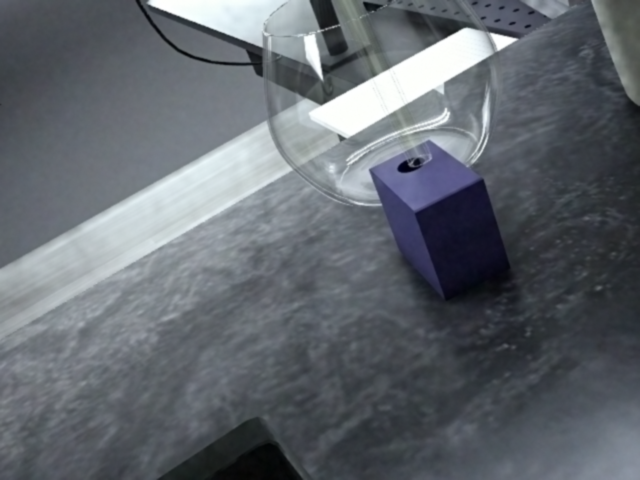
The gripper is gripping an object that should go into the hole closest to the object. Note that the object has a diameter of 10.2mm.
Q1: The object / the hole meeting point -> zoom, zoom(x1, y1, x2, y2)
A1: zoom(380, 90, 500, 210)
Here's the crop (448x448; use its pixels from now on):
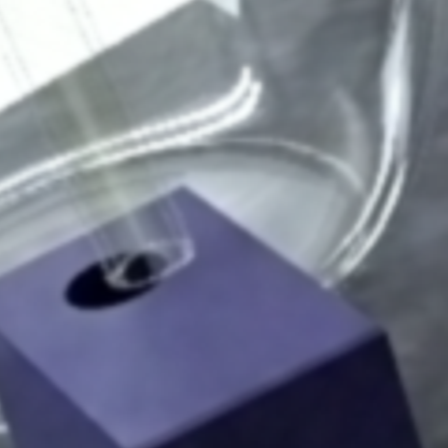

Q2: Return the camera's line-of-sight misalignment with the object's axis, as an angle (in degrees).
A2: 67.2

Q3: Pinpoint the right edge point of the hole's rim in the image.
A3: (167, 261)

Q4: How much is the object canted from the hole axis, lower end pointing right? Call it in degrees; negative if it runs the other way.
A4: 5.3

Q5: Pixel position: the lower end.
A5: (152, 264)

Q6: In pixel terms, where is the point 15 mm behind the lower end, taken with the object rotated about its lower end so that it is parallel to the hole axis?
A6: (112, 147)

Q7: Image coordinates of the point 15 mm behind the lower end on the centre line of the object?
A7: (99, 149)

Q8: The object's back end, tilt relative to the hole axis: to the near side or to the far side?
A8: Far side

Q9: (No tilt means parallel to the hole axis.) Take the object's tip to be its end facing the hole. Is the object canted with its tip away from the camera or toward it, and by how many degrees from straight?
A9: Tip toward the camera, 3.3°

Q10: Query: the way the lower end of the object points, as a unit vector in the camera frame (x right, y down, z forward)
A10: [0.44, 0.80, 0.41]

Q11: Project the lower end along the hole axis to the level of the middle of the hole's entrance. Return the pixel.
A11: (155, 275)

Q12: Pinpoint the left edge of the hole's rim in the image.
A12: (65, 298)

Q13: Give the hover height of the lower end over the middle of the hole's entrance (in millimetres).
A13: 1.4

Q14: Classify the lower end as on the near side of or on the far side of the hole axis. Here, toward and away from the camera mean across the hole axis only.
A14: Near side

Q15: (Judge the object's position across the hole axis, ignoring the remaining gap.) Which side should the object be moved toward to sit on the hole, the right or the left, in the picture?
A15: left

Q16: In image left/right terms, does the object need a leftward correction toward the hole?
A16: Yes

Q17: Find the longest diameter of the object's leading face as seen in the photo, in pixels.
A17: 93

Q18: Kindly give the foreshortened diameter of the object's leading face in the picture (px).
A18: 35
